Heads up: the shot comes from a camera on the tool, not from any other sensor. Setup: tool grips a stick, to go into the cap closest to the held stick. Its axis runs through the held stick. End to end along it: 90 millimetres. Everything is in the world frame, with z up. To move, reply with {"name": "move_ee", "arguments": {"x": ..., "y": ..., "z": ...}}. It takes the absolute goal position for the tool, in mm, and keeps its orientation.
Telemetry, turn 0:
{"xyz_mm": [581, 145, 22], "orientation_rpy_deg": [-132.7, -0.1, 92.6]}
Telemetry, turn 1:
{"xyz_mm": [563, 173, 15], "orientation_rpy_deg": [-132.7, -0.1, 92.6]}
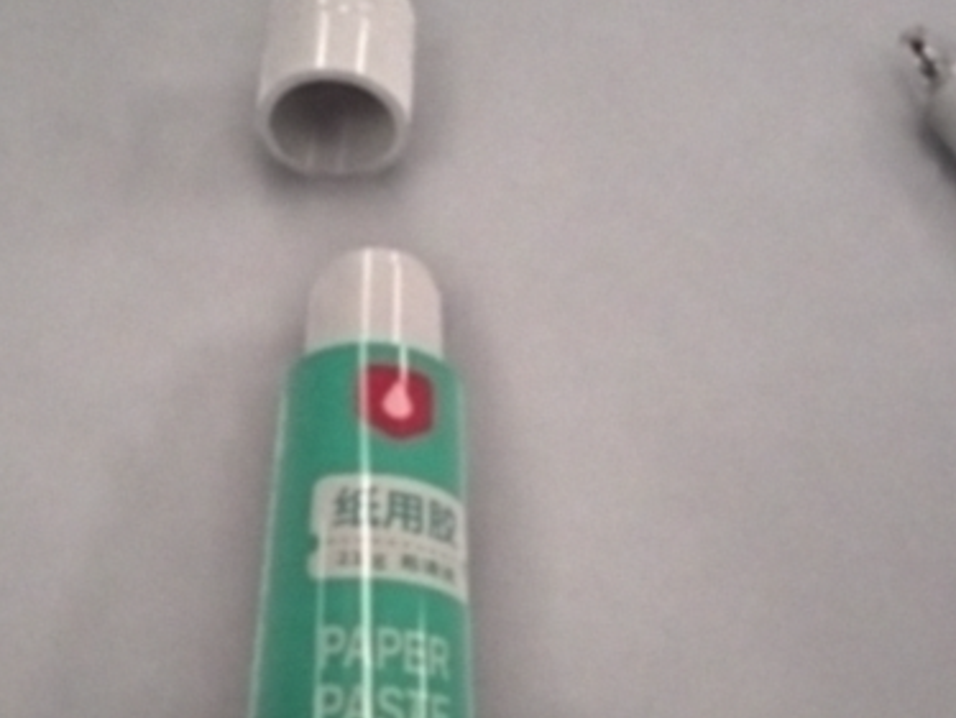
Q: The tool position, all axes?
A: [563, 173, 15]

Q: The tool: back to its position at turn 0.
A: {"name": "move_ee", "arguments": {"x": 581, "y": 145, "z": 22}}

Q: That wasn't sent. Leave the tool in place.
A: {"name": "move_ee", "arguments": {"x": 563, "y": 173, "z": 15}}
